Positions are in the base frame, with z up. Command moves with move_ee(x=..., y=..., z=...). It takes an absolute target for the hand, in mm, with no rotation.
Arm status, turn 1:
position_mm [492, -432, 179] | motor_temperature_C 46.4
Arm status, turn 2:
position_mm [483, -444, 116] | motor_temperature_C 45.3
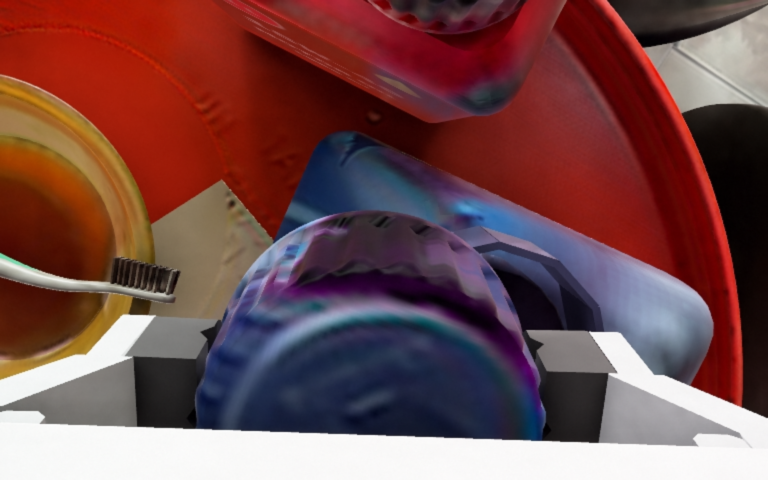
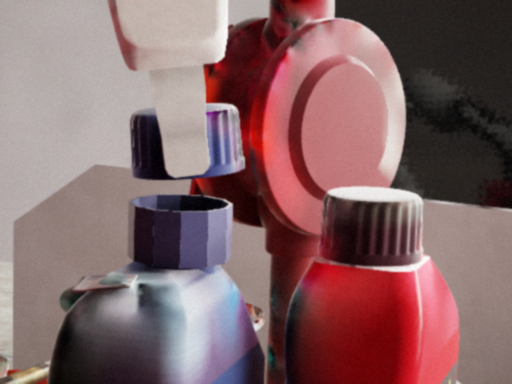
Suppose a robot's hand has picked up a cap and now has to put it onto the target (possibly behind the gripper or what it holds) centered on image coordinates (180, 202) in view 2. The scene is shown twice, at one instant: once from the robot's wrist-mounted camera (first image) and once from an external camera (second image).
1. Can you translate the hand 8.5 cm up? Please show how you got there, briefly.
Now at [483, -444, 116]
Move by [0, 0, 85]
x: 483 + 0 = 483
y: -444 + 0 = -444
z: 116 + 85 = 201
Final answer: move_ee(x=483, y=-444, z=201)

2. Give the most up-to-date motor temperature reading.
45.3 C
